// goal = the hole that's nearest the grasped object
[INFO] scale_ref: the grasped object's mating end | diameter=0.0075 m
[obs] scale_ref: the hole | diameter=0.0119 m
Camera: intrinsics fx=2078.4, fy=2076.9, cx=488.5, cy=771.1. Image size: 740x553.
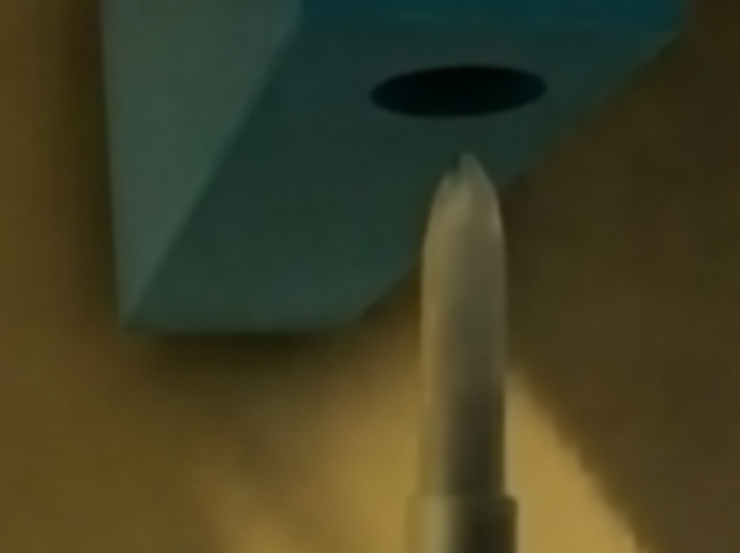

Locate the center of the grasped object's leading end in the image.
(465, 154)
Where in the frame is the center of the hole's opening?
(458, 92)
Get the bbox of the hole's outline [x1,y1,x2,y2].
[369, 65, 546, 117]
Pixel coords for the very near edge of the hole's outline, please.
(456, 66)
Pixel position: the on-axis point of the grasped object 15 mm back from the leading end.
(462, 389)
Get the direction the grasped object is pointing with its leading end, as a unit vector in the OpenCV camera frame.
[0.01, -0.99, -0.11]
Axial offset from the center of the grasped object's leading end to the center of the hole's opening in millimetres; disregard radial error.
5.2 mm
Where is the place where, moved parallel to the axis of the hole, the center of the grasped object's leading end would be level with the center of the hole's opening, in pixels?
(461, 72)
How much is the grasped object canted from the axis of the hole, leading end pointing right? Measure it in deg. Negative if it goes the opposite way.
4
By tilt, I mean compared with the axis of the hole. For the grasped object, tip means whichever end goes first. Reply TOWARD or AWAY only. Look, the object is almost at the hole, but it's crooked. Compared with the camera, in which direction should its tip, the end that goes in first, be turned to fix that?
AWAY
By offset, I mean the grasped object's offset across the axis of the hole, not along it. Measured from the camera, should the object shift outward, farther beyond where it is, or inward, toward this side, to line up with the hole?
Outward
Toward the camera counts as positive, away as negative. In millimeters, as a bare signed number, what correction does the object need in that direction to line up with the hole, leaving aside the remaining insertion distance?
-4.5
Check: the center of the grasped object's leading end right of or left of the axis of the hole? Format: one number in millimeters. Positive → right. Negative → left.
0.2
